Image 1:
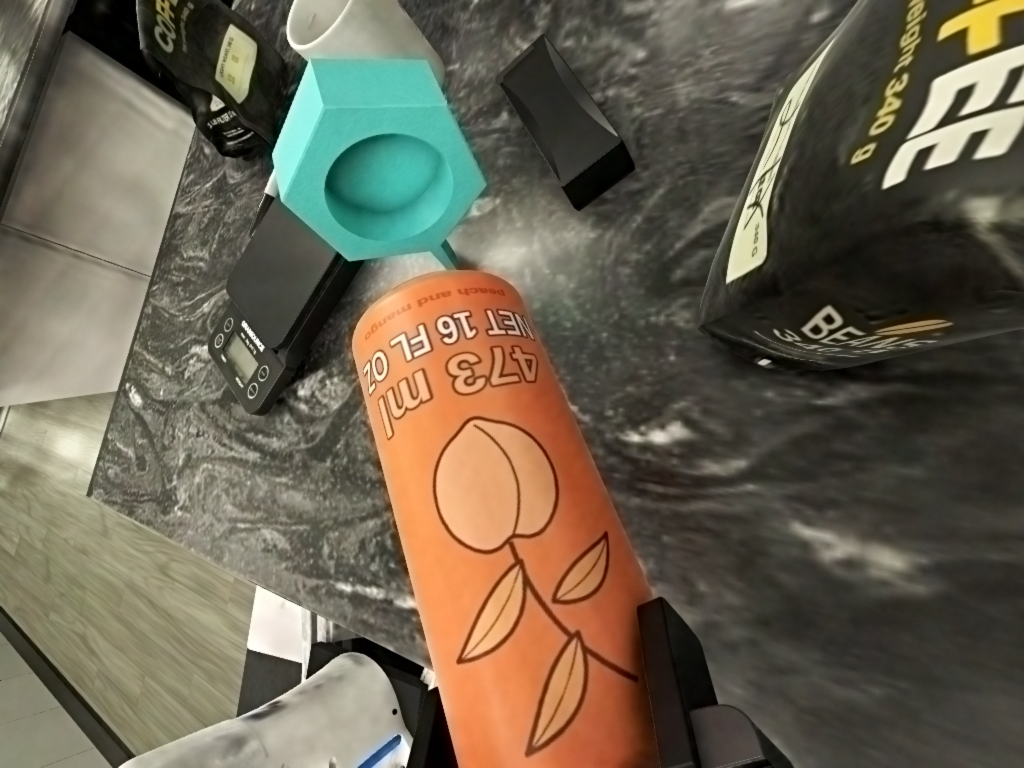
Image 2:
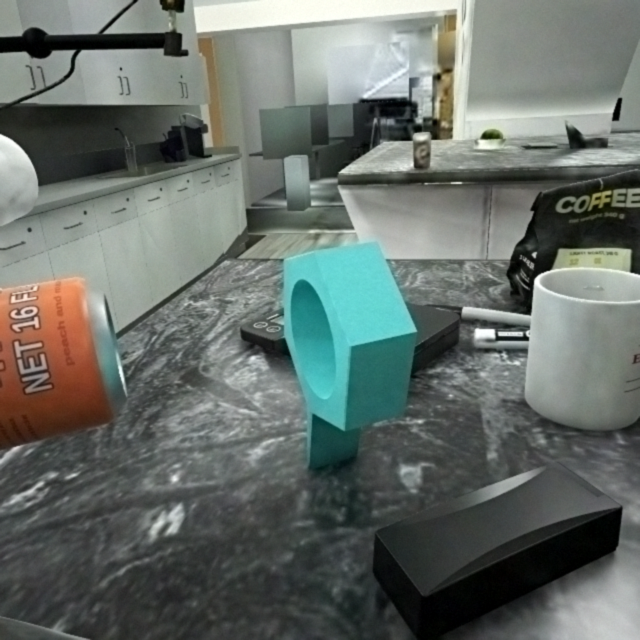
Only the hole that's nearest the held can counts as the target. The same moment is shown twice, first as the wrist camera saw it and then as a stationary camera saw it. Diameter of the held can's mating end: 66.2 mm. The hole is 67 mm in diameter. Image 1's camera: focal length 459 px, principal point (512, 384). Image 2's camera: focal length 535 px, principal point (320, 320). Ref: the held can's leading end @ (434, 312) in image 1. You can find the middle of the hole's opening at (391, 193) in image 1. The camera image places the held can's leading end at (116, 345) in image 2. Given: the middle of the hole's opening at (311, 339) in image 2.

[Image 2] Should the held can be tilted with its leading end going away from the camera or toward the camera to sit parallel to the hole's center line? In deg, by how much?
away, 1 deg
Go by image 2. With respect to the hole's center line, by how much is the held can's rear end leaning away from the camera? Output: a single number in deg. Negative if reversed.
+1
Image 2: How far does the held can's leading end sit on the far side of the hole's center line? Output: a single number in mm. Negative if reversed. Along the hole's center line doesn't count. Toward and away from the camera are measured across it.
-22
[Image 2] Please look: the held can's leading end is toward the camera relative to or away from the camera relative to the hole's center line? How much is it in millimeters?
toward, 22 mm
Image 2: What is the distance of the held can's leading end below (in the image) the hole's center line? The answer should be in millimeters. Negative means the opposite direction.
-16
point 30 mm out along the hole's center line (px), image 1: (406, 234)
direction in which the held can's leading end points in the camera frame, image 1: [-0.34, -0.86, 0.37]
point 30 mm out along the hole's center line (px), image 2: (258, 350)
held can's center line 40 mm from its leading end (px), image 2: (18, 366)
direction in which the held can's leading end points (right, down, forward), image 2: [0.93, -0.20, 0.32]
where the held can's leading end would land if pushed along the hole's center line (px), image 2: (318, 307)
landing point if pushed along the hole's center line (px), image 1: (377, 148)
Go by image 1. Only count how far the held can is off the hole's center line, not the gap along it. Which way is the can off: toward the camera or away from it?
Toward the camera, 27 mm.
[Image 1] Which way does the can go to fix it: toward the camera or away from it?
Away from the camera, 27 mm.
